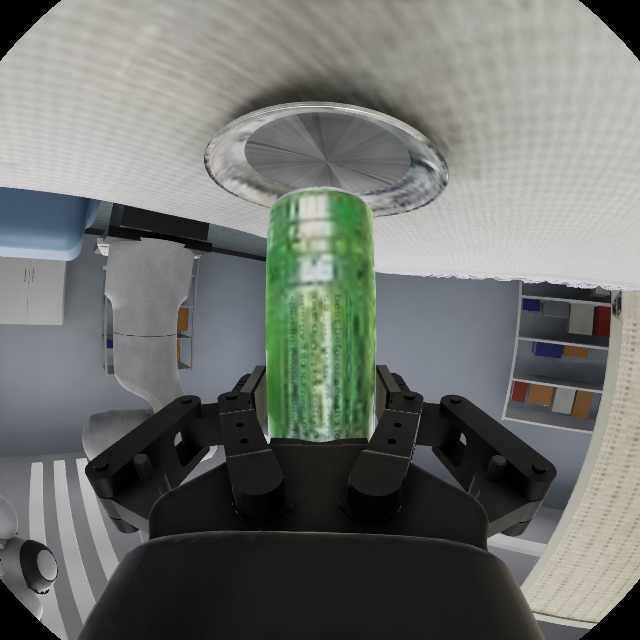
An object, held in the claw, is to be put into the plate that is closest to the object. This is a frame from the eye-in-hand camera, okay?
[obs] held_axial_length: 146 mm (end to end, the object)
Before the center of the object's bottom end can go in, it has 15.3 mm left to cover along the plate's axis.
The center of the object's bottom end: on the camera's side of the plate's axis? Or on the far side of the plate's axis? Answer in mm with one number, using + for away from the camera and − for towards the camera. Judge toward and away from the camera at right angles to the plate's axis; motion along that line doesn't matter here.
1
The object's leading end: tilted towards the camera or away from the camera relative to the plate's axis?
Away
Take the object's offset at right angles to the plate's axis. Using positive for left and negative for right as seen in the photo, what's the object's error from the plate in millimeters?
+1 mm
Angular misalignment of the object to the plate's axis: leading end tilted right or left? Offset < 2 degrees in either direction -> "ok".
Left
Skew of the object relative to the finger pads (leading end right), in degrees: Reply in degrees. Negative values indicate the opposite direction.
0
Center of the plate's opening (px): (325, 181)
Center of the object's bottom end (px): (320, 206)
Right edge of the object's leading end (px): (365, 207)
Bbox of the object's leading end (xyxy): [274, 185, 365, 222]
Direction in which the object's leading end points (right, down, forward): [-0.01, -1.00, 0.03]
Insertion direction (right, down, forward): [0.08, -1.00, -0.05]
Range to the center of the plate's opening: 16.7 cm
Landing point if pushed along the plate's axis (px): (322, 182)
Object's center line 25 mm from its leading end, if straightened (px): (316, 249)
